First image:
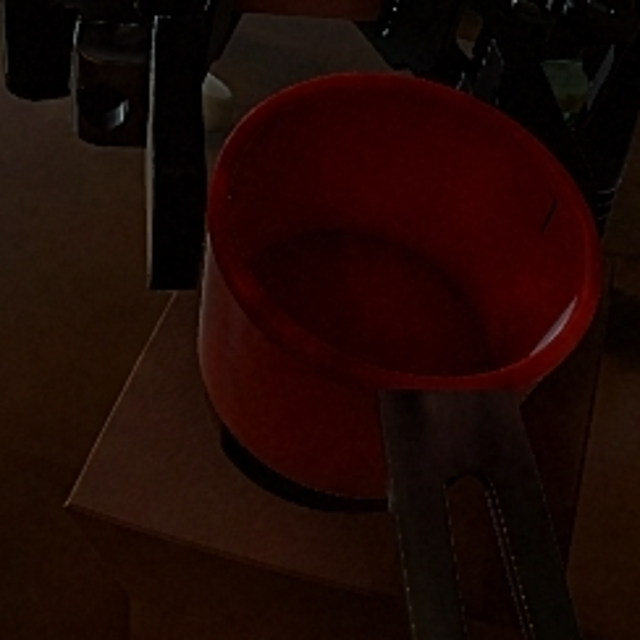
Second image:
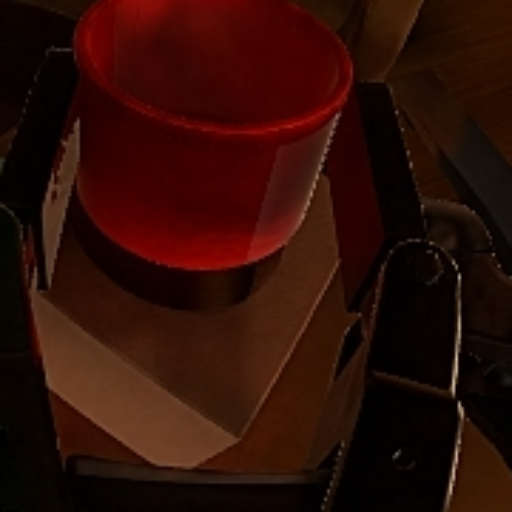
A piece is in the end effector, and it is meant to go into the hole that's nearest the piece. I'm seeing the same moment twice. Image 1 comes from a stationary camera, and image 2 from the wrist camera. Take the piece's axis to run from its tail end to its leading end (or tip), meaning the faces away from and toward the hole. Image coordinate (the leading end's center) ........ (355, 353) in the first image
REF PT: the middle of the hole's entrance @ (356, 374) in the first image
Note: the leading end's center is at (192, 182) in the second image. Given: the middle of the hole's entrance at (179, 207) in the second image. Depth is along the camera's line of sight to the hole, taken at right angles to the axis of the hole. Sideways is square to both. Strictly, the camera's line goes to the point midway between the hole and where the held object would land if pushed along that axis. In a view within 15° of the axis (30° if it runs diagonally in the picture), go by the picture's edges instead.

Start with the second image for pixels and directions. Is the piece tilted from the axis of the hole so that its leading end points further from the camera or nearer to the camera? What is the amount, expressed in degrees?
nearer, 3 deg
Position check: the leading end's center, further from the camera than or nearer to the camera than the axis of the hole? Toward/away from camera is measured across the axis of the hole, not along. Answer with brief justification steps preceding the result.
The second image: leading end at (192, 182), hole at (179, 207)
The first image: leading end at (355, 353), hole at (356, 374)
Let g be the gap along the axis, d the offset away from the second image's camera, and s the offset to the right in the second image
s ≈ -0.3 mm
In the second image it looks 6.0 mm out along the axis: 0.63 g + 0.78 d = 6.0
In the first image it looks 3.3 mm out along the axis: 0.58 g - 0.79 d + 0.2 s = 3.3
Solving: g = 7.7 mm, d = 1.4 mm
So: further
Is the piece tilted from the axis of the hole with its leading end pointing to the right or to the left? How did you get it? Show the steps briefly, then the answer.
Leading end at (192, 182)
30 mm back along its center line: (211, 67)
If it were straight, that would be at (248, 90)
The difference has a component of 44.2 px to the left
At about 5.4 px/mm, that's 44.2 / 5.4 = 8.2 mm
Its tail end leans asin(8.2 / 30) = 16° that way, so its leading end points to the right
So: right
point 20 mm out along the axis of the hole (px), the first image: (350, 295)
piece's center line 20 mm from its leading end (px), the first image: (386, 280)
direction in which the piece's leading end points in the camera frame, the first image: [-0.36, 0.55, 0.75]
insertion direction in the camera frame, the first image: [-0.10, 0.65, 0.76]
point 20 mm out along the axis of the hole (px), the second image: (212, 153)
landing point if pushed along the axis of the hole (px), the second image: (180, 202)
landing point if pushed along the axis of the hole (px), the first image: (357, 381)
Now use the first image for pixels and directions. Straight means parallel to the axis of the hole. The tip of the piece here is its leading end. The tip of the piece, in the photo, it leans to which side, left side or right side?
left
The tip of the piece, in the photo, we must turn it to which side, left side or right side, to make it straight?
right
